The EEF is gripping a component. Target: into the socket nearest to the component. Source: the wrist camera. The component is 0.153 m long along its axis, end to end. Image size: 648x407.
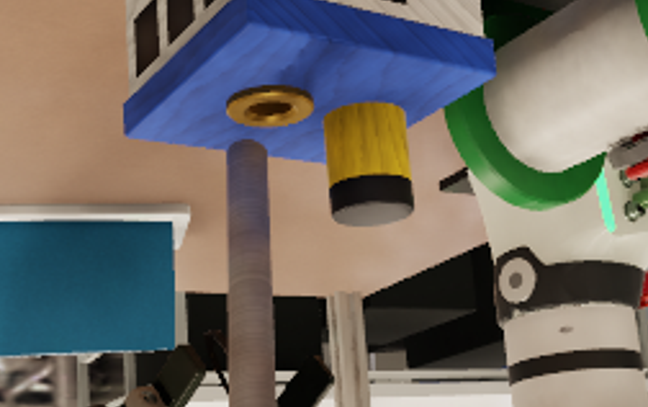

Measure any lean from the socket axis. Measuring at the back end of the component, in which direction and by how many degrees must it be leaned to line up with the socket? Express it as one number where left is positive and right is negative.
-2°
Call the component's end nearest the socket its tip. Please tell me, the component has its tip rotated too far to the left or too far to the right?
Too far to the right.
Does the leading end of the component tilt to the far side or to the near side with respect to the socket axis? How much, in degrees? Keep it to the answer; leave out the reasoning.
21 degrees to the far side
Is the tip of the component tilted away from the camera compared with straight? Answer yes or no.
yes
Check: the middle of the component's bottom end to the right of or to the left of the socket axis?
Left
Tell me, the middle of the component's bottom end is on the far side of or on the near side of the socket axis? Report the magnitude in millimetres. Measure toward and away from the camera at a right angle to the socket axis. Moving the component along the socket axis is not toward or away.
5.9 mm to the far side
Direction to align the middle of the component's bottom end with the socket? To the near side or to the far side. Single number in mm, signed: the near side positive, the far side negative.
5.9
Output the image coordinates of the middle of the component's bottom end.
(246, 146)
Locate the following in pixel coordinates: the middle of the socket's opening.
(270, 112)
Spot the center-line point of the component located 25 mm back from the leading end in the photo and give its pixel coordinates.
(249, 248)
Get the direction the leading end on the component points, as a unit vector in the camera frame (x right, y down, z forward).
[-0.09, -0.83, 0.56]
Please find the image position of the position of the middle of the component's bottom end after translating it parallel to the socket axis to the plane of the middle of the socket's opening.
(245, 124)
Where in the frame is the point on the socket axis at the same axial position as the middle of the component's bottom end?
(272, 134)
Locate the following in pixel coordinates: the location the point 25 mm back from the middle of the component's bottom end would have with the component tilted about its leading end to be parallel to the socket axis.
(255, 268)
